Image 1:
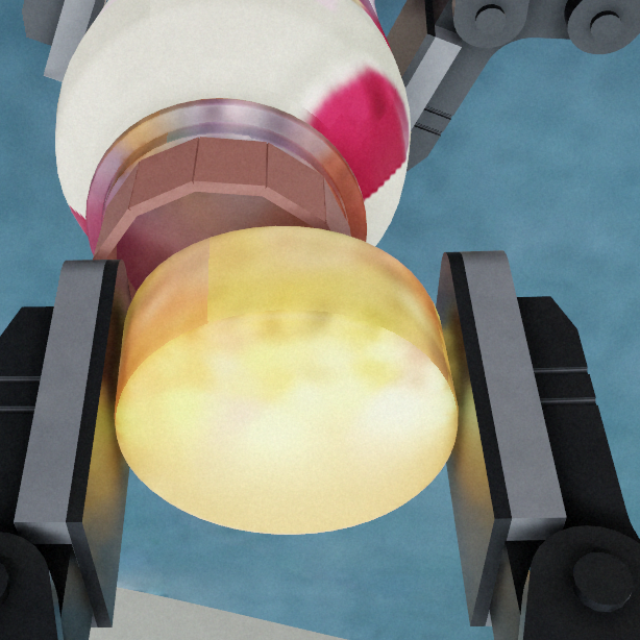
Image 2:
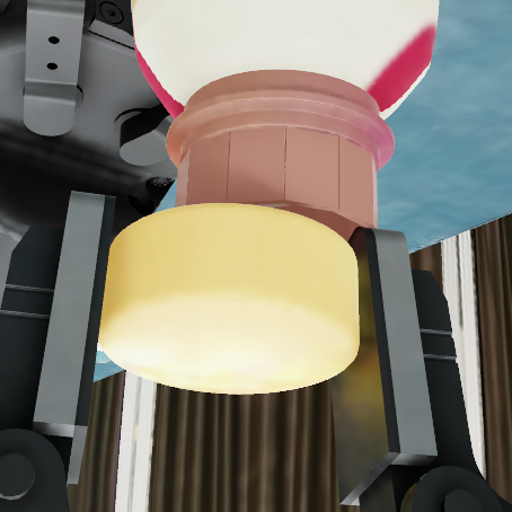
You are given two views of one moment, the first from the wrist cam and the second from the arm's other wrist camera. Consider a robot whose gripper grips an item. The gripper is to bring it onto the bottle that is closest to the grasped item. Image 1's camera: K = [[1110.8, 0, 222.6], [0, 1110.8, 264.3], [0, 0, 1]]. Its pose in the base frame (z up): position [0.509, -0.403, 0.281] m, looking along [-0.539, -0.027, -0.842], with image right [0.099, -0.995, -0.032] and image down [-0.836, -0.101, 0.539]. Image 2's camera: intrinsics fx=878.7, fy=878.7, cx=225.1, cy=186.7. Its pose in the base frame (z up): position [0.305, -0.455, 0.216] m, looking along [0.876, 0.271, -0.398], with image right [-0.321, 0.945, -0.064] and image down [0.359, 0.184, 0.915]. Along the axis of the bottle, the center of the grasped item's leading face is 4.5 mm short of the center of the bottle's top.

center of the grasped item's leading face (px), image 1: [279, 339]
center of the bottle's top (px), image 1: [221, 296]
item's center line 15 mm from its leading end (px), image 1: [281, 431]
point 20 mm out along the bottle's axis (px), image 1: [215, 399]
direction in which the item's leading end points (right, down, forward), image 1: [0.03, -0.64, 0.77]
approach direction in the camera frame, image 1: [0.03, -0.54, 0.84]
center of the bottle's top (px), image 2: [275, 240]
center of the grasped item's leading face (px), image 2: [234, 255]
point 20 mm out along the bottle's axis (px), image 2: [269, 362]
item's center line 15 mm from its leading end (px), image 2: [230, 346]
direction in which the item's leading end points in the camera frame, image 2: [0.04, -0.86, 0.51]
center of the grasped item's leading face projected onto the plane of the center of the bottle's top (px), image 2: [236, 228]
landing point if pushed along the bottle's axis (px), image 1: [279, 318]

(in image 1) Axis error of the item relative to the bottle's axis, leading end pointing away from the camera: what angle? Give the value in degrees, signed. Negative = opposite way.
-7

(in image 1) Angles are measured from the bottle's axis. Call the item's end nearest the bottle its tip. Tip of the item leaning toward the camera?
Yes

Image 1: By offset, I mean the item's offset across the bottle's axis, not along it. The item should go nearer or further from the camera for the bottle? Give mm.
Nearer, 3 mm.

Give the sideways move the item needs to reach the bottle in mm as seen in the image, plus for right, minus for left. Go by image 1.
-7 mm

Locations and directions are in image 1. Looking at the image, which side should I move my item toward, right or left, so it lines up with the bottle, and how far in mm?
Left, 7 mm

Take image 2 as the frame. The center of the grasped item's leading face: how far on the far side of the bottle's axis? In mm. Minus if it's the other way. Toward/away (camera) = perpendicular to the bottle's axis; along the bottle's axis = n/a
-5

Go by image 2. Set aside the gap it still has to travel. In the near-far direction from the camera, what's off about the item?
It's too near the camera.

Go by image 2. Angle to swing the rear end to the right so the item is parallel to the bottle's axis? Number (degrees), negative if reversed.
-1

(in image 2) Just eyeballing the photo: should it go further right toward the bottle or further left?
It should go further right.

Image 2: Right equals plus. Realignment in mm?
6 mm
